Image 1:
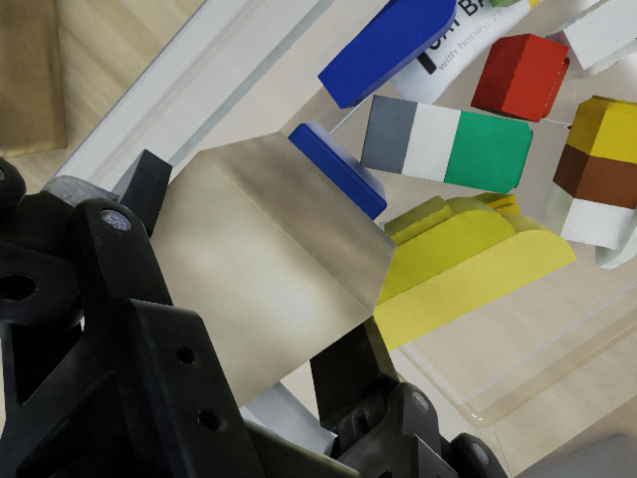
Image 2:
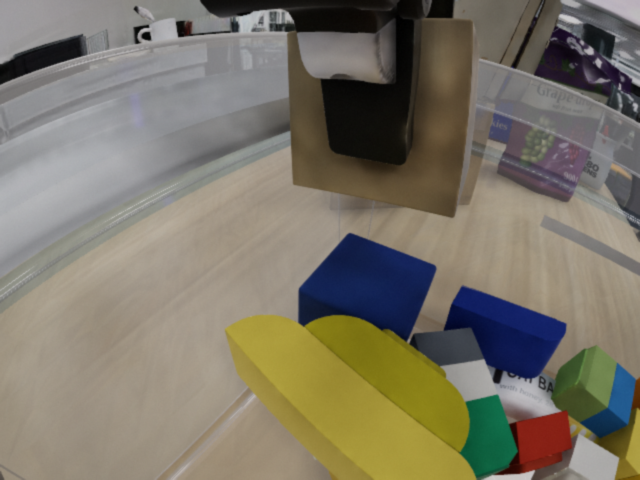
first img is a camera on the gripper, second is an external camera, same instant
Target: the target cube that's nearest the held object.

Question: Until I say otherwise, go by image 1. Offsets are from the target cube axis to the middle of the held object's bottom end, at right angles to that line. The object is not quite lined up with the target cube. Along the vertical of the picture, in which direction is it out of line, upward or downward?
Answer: Downward

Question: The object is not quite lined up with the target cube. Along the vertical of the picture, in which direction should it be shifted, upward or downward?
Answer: Upward

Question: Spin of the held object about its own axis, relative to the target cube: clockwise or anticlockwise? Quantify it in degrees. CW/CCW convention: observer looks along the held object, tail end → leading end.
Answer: 4 deg clockwise

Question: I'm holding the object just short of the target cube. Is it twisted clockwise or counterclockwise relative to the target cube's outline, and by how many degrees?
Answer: Clockwise, 4 degrees.

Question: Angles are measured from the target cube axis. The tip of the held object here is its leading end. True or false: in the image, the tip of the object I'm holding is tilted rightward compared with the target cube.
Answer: True

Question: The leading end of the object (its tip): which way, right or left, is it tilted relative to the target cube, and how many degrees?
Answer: Right, 9°

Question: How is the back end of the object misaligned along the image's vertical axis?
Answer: Tilted down

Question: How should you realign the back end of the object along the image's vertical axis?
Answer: Tilt it up

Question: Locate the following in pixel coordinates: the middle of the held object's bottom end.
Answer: [280, 239]

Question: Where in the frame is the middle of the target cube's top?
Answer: [305, 207]

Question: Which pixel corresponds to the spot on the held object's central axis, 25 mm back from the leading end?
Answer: [252, 267]

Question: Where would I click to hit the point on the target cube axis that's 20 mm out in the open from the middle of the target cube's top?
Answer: [298, 217]

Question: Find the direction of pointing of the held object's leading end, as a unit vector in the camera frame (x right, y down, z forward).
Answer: [0.25, -0.32, 0.91]

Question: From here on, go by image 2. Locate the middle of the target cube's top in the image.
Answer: [374, 275]

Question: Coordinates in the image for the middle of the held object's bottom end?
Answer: [390, 175]

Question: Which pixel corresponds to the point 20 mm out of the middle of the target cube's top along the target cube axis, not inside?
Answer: [382, 241]

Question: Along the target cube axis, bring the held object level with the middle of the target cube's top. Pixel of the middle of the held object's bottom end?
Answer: [370, 273]

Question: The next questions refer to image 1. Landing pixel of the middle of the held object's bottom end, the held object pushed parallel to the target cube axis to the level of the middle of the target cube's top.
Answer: [300, 210]
